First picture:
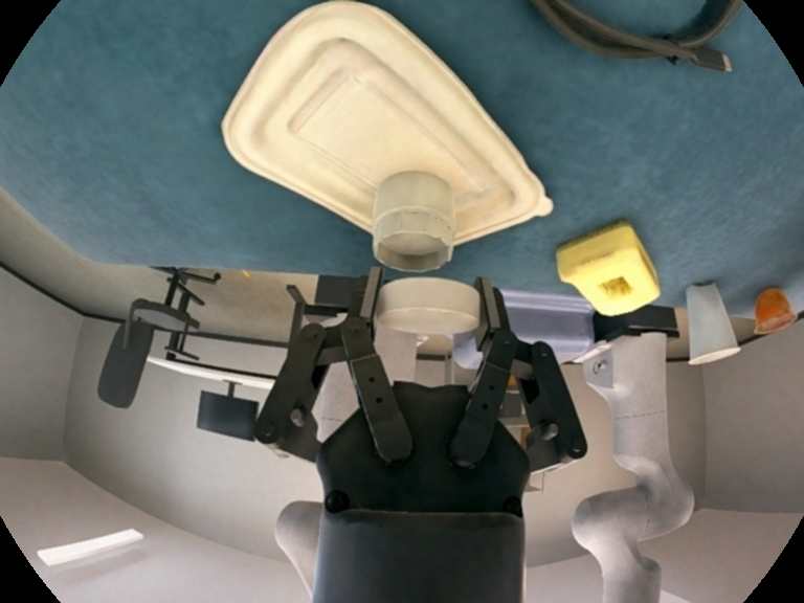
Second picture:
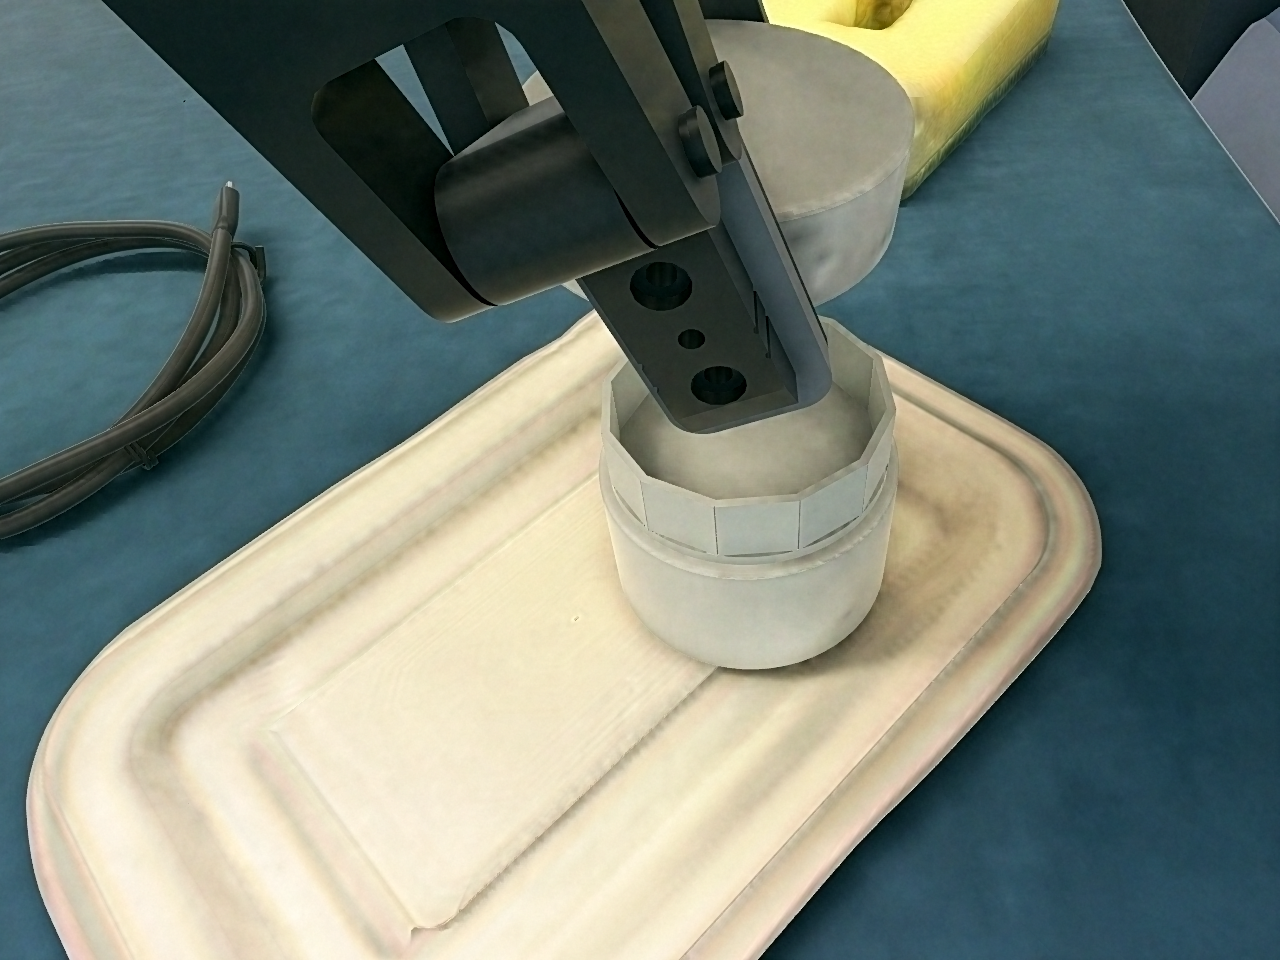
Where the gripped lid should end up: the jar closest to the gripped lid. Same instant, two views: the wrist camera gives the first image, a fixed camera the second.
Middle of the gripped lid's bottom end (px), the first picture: (429, 295)
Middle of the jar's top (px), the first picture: (412, 253)
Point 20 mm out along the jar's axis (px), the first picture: (410, 284)
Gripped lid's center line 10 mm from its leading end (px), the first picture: (428, 313)
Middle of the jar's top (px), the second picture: (743, 394)
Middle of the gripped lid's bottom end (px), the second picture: (706, 209)
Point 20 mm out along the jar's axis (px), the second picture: (740, 293)
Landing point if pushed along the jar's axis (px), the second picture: (714, 353)
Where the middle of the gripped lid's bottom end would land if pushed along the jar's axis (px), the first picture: (430, 250)
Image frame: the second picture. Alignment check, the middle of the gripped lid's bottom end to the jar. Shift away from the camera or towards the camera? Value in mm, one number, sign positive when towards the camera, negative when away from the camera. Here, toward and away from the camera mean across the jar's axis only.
10.3
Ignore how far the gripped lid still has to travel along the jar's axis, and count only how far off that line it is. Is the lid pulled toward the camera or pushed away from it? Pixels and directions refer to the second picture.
pushed
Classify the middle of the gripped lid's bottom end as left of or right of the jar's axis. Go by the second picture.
Left
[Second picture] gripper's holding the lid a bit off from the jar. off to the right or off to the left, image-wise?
to the left
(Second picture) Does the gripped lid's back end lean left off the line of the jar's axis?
No
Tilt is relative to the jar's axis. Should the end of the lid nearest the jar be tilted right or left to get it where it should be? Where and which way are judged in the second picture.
right
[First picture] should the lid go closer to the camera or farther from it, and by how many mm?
farther from the camera, 3.9 mm
